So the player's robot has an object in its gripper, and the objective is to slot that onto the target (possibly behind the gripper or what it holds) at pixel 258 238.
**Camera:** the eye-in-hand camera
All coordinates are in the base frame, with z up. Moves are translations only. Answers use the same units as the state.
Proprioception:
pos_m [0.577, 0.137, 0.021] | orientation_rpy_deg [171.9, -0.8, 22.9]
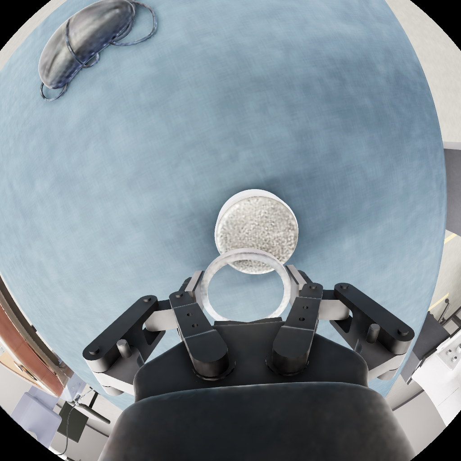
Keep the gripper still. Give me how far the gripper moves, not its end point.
[0.000, 0.000, 0.000]
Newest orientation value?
[171.9, -0.8, 22.9]
